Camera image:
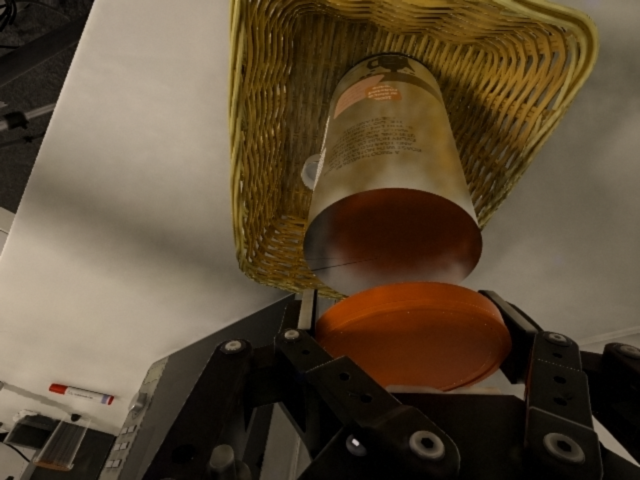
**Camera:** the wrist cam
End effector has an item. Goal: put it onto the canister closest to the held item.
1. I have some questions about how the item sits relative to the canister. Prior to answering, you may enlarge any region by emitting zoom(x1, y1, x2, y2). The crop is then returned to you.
zoom(180, 100, 490, 410)
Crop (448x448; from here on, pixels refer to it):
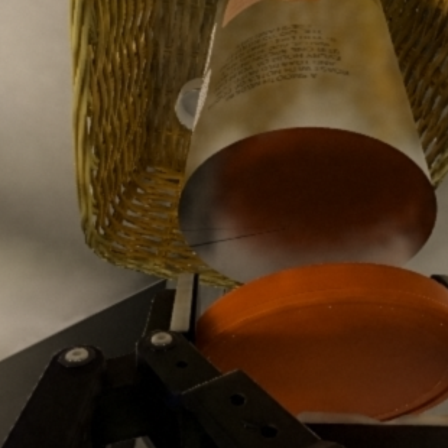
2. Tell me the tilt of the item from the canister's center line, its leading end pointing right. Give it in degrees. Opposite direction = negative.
-7
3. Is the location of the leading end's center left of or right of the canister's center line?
right
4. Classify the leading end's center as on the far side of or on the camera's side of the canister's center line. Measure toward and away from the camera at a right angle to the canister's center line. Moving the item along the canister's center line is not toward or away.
far side
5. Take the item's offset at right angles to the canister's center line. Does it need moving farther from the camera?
No.
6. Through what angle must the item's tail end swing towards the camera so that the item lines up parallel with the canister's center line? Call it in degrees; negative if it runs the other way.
-3
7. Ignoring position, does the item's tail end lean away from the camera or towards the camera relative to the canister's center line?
towards
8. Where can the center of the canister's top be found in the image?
(301, 225)
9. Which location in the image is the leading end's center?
(322, 347)
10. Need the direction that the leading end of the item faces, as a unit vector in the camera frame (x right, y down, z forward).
[0.00, -0.69, 0.72]
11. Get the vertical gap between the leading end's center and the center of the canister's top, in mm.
26 mm
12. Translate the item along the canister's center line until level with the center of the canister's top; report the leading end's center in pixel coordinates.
(318, 270)
